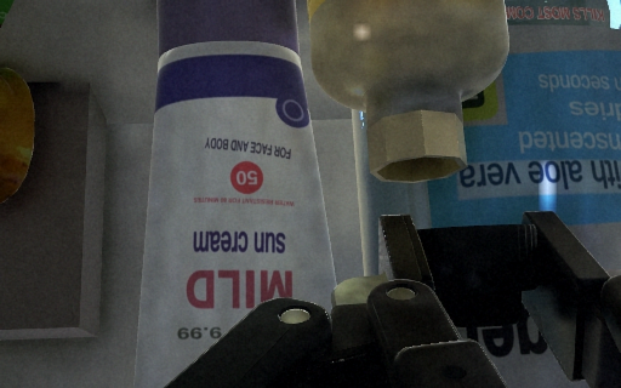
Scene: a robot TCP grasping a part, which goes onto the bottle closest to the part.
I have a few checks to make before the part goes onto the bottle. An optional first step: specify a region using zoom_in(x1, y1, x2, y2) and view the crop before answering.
zoom_in(271, 0, 621, 350)
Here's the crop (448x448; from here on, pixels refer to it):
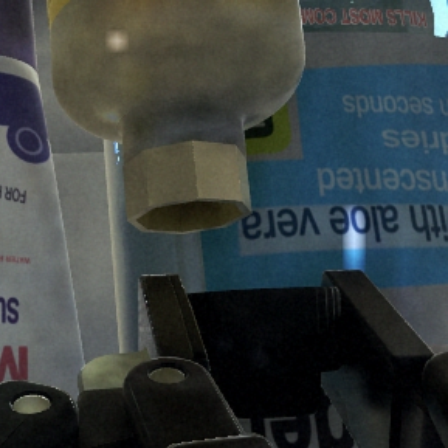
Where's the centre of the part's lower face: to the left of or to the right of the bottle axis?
right
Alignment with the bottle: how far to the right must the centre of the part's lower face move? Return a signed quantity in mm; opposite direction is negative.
-10.0
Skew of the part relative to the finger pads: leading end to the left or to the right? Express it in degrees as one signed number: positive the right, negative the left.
0
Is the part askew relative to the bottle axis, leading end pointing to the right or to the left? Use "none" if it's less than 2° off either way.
right
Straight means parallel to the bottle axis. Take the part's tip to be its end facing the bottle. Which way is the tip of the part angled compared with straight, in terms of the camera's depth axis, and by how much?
Toward the camera, 9°
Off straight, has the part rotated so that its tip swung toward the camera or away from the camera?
Toward the camera
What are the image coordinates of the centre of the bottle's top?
(189, 217)
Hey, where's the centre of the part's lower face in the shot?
(256, 291)
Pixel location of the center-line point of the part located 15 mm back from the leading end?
(261, 380)
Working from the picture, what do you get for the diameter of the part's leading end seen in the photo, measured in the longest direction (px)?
163
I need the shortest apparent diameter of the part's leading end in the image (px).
6
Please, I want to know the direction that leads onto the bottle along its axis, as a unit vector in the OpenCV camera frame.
[-0.05, -0.96, 0.26]
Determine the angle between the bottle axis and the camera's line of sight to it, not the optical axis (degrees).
74
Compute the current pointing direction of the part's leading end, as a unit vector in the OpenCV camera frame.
[-0.04, -0.99, 0.10]
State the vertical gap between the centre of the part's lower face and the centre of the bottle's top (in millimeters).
14.6
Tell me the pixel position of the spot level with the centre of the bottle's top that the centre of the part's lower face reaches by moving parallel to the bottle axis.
(247, 210)
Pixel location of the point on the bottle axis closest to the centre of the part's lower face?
(197, 297)
